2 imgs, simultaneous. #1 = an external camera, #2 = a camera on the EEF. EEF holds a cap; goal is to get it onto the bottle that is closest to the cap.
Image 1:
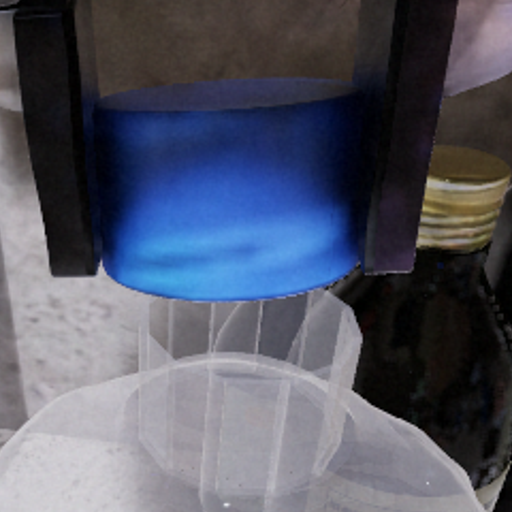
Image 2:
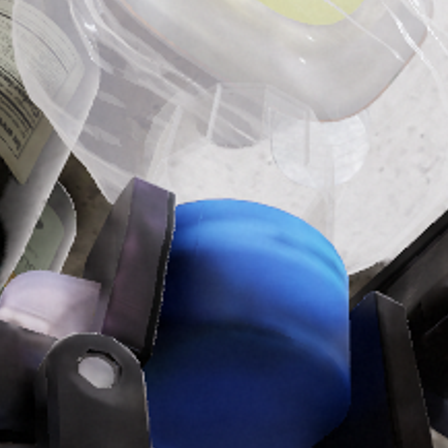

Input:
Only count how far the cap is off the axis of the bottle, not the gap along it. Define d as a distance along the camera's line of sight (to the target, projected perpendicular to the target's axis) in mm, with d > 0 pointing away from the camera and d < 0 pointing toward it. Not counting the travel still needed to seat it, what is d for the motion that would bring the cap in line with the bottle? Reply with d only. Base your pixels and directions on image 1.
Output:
-6.6

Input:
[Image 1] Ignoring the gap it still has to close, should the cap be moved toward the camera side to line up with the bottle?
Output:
Yes

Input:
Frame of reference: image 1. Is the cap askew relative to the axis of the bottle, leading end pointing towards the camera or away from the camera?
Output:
towards
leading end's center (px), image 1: (228, 260)
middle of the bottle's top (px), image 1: (248, 320)
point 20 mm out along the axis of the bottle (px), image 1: (260, 205)
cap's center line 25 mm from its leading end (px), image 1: (226, 100)
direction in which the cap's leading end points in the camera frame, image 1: [0.07, 0.89, 0.45]
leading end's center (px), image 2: (233, 280)
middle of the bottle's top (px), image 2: (238, 223)
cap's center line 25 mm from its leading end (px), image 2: (219, 396)
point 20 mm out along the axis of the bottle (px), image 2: (229, 290)
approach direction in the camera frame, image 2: [0.02, -0.60, 0.80]
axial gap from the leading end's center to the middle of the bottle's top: 7.3 mm
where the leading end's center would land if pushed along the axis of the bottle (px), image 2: (236, 257)
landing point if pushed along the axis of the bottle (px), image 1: (225, 298)

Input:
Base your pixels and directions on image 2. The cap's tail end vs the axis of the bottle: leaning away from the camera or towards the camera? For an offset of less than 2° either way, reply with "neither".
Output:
away

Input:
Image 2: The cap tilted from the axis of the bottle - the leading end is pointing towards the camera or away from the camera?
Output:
towards
